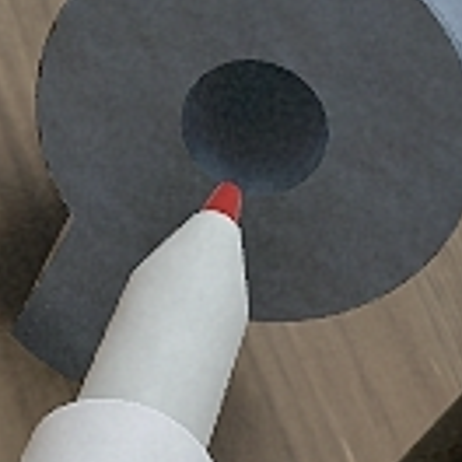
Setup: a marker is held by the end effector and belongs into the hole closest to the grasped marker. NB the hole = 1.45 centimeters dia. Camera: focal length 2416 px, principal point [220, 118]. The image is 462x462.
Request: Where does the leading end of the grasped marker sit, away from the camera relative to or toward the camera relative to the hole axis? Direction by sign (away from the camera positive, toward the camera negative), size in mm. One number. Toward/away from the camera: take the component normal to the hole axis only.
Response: 0
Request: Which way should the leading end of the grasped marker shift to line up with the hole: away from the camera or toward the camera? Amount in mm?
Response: 0 mm
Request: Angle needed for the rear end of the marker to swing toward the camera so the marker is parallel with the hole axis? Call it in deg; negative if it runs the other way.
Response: +11
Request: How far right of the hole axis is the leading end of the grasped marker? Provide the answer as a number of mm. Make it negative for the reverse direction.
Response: 0
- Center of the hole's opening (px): [254, 128]
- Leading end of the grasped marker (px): [230, 186]
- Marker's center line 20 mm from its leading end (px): [178, 324]
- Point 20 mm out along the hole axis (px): [217, 223]
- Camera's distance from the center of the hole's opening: 23.5 cm
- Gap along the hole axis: 12 mm
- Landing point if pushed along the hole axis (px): [252, 130]
